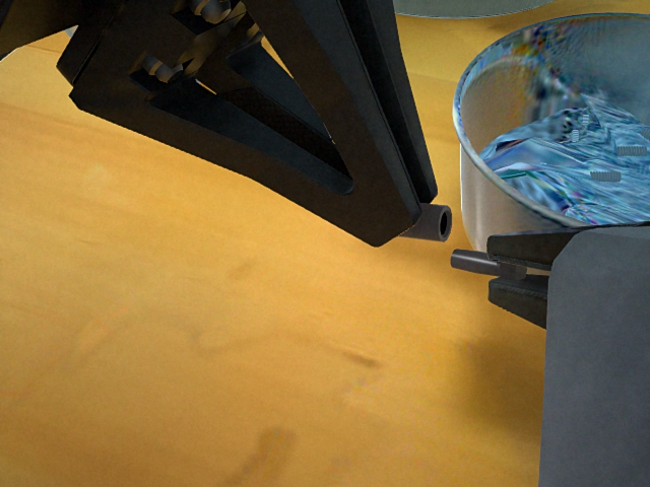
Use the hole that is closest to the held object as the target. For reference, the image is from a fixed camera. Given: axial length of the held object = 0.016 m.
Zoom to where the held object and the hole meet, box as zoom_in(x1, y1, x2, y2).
zoom_in(420, 180, 580, 340)
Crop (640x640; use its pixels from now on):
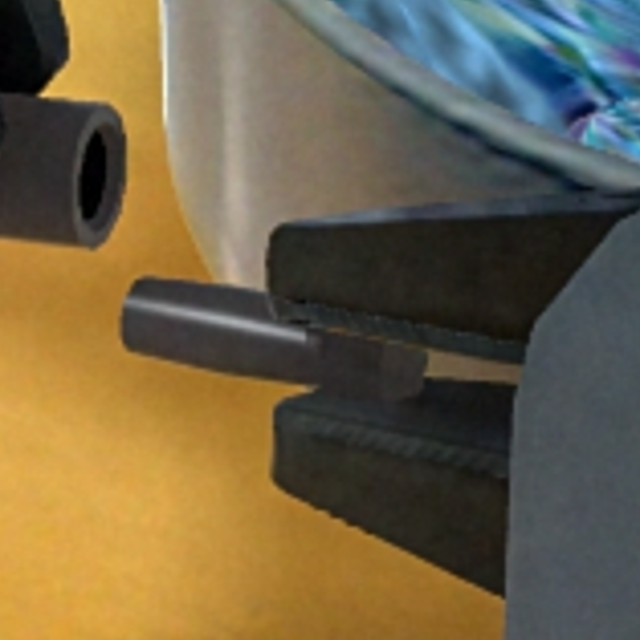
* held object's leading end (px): [138, 315]
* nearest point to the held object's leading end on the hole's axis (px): [151, 183]
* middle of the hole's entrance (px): [99, 176]
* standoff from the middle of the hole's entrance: 3 mm

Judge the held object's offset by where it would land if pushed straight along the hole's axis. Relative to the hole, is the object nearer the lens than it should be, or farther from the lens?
Farther

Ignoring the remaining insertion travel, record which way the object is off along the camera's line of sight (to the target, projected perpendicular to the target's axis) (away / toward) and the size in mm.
Away, 1 mm

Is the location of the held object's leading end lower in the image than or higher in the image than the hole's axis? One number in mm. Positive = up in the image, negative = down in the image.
-8

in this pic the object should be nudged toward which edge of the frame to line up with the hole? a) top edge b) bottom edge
a
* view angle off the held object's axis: 63.4°
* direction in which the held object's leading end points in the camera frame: [-0.79, -0.14, 0.60]
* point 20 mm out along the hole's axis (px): [446, 220]

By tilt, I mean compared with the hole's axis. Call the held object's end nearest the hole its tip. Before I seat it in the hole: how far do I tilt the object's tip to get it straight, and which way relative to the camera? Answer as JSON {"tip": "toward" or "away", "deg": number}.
{"tip": "toward", "deg": 5.9}
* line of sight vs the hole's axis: 68.1°
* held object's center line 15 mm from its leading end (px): [387, 357]
